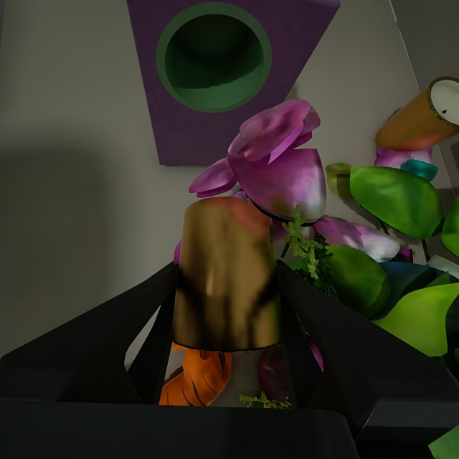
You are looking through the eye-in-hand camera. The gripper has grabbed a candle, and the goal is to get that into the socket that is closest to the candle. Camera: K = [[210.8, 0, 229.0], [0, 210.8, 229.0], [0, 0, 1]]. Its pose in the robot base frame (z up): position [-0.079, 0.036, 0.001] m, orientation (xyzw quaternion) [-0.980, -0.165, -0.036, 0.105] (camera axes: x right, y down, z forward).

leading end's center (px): [228, 211]
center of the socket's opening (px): [215, 71]
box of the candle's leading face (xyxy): [185, 194, 270, 223]
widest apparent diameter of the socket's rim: 100 px
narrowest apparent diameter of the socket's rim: 94 px
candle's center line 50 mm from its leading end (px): [227, 308]
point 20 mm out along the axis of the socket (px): [218, 105]
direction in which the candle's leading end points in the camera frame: [0.01, -0.97, 0.26]
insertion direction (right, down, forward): [-0.09, -0.98, 0.18]
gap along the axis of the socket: 70.8 mm
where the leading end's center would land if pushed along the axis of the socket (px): [217, 100]
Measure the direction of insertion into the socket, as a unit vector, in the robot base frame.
[-0.40, 0.92, 0.00]
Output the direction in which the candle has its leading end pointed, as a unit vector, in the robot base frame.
[-0.30, 0.95, -0.06]
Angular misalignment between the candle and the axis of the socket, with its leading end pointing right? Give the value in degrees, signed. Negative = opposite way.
6
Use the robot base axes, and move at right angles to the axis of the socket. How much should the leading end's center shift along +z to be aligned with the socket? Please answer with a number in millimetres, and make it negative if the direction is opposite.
19.2
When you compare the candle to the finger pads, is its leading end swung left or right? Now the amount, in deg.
left, 1 deg
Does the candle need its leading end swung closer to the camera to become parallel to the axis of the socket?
yes
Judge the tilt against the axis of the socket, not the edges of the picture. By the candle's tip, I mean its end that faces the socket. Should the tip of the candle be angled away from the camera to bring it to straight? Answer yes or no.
no
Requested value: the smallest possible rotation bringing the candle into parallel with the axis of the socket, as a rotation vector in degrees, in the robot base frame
[3, 1, 6]
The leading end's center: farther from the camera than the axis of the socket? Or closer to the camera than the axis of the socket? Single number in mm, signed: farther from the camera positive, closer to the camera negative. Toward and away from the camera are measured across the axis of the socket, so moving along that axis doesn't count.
19.4
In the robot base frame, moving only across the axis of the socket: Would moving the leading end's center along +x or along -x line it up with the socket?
-x
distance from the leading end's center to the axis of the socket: 19.4 mm
